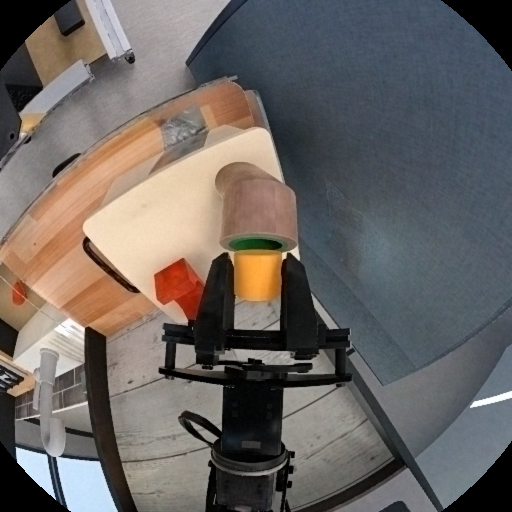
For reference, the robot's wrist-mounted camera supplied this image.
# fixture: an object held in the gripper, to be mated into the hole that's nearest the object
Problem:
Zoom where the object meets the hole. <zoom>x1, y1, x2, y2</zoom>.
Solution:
<zoom>190, 200, 290, 300</zoom>
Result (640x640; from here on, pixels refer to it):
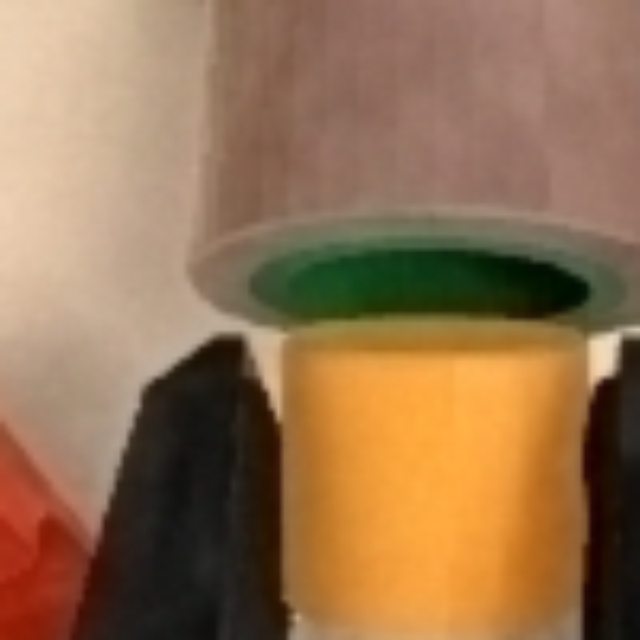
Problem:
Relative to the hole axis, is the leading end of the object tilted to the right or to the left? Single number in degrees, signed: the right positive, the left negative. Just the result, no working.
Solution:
-1.0
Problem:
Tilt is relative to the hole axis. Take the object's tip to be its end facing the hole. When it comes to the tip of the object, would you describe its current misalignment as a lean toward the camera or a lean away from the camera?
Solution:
Toward
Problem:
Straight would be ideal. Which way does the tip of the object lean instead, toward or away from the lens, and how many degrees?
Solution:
Toward the lens, 20.9°
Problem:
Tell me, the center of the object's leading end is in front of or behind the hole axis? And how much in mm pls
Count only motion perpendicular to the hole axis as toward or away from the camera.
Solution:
4.8 mm in front
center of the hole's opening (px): (438, 293)
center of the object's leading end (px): (434, 331)
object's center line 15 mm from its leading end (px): (434, 496)
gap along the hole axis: 4.8 mm
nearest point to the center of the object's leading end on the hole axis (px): (437, 343)
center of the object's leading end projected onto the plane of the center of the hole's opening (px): (435, 279)
